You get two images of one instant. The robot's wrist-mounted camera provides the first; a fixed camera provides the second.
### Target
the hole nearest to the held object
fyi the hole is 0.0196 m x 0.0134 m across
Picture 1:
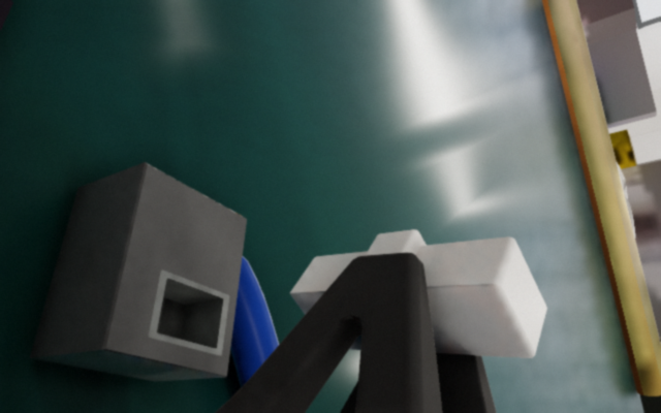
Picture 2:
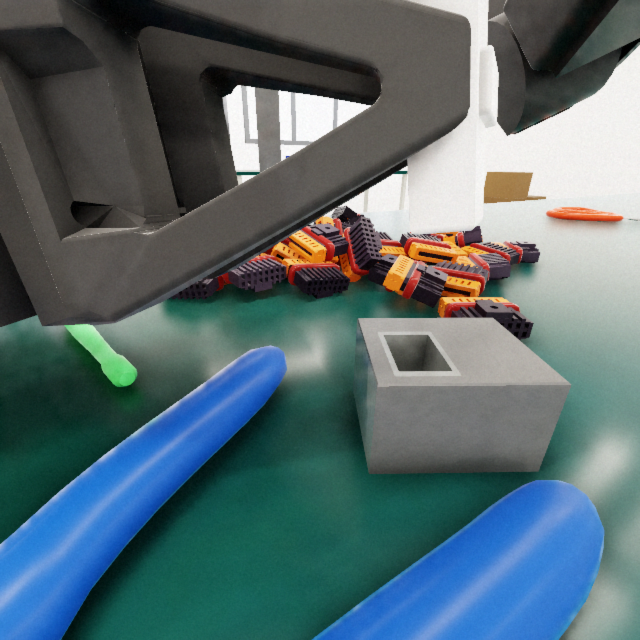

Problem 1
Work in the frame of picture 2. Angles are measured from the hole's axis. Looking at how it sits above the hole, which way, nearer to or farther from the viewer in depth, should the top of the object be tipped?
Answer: Toward the viewer

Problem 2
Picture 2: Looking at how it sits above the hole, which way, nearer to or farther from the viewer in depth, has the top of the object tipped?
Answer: Away from the viewer

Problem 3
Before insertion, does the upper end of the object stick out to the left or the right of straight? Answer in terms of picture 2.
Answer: left

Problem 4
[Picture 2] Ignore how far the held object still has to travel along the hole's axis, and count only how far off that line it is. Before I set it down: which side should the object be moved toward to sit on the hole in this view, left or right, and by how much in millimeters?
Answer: Left, 3.4 millimeters

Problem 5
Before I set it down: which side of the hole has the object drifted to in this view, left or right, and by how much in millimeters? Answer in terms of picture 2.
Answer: Right, 3.4 millimeters

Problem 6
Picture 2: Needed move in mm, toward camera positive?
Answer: -6.4 mm

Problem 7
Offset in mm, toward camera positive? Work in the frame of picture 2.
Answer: 6.4 mm

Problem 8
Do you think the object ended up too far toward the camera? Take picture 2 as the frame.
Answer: Yes
